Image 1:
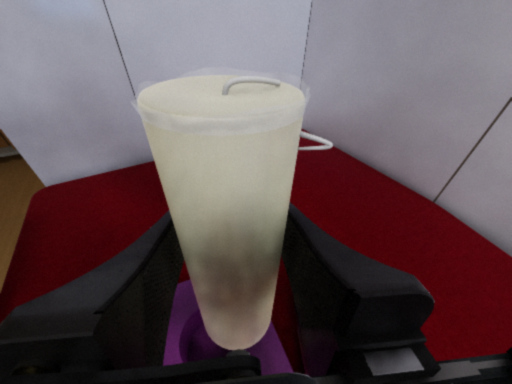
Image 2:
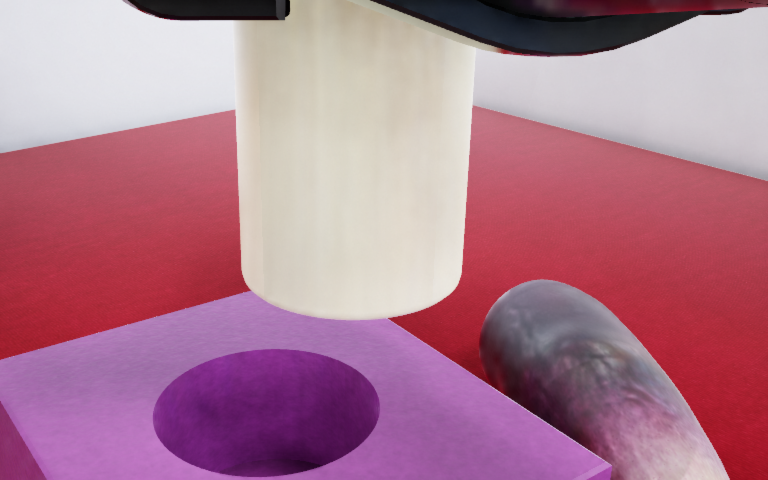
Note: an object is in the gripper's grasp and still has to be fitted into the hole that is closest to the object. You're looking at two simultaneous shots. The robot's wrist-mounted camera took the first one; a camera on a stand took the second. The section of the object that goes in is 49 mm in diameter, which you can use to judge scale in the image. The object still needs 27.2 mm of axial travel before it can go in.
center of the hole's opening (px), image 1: (212, 336)
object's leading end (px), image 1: (237, 311)
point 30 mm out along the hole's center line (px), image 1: (207, 321)
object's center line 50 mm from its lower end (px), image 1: (235, 273)
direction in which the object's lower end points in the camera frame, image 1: [-0.03, 0.79, 0.62]
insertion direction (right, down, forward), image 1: [-0.02, 0.77, 0.64]
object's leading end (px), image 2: (352, 274)
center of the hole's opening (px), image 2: (268, 405)
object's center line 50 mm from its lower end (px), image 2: (355, 50)
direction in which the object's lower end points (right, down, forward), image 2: [-0.03, 0.93, 0.37]
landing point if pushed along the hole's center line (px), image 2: (350, 378)
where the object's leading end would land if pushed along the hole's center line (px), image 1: (238, 325)
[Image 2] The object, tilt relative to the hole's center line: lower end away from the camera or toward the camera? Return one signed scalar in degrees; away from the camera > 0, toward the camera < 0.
-1
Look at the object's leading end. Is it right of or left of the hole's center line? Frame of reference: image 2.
right
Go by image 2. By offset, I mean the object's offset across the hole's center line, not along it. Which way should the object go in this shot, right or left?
It should go left.
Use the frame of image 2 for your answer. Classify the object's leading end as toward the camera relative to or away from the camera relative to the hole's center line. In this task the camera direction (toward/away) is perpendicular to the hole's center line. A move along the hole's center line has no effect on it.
away
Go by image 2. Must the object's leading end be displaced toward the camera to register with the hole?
yes
